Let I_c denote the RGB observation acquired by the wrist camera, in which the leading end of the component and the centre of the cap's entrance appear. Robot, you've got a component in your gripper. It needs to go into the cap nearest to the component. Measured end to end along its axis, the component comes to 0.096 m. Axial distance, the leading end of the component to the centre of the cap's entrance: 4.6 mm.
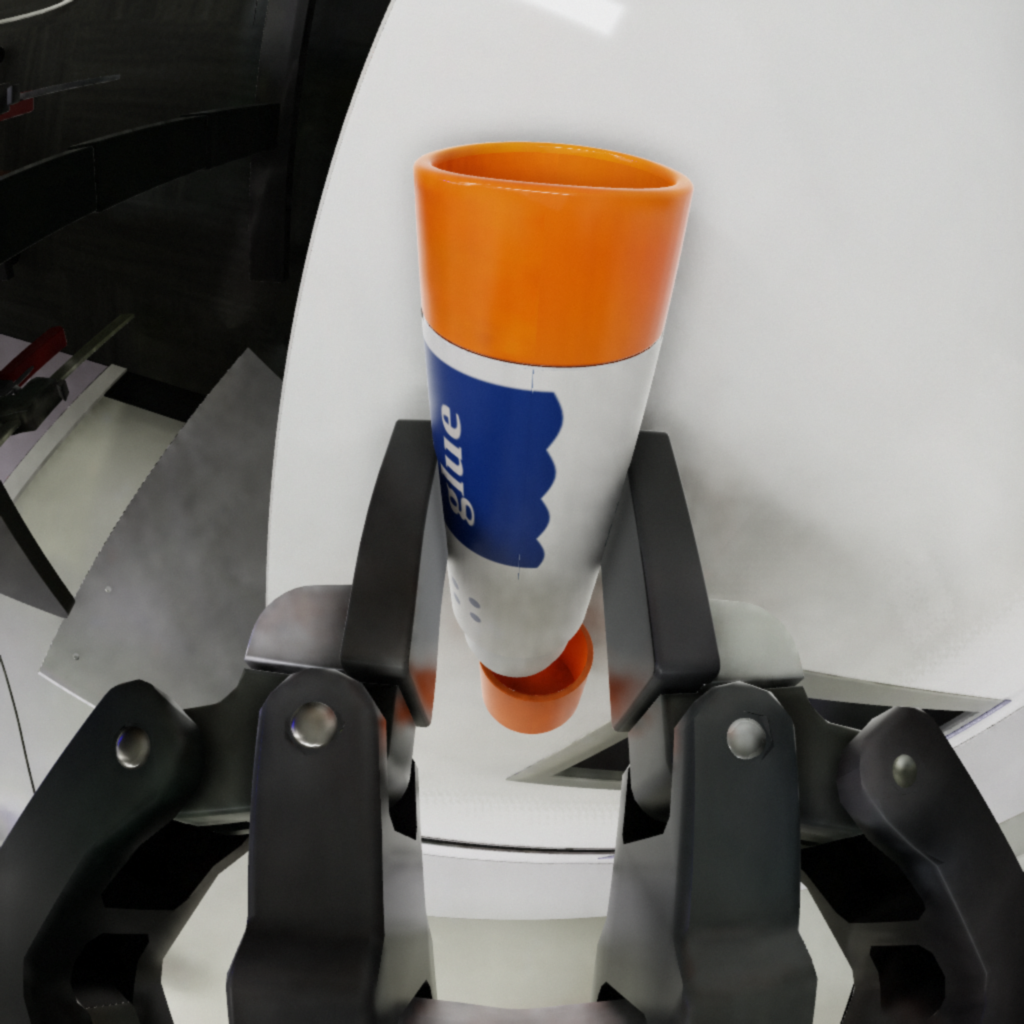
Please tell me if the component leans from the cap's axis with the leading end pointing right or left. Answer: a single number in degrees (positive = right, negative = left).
-1

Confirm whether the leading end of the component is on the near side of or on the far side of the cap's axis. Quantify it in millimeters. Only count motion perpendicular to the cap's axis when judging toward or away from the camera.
0.6 mm to the far side

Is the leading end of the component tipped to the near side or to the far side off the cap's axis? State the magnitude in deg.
4° to the far side

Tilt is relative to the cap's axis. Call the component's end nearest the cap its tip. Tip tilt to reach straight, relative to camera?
4° toward the camera.

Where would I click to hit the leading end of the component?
(516, 634)

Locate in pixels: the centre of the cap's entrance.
(536, 648)

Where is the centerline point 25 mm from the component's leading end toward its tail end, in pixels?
(521, 575)

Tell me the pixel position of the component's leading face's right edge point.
(562, 638)

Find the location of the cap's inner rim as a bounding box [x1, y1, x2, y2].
[484, 605, 587, 695]

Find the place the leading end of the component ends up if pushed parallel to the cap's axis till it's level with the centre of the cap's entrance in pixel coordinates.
(515, 644)
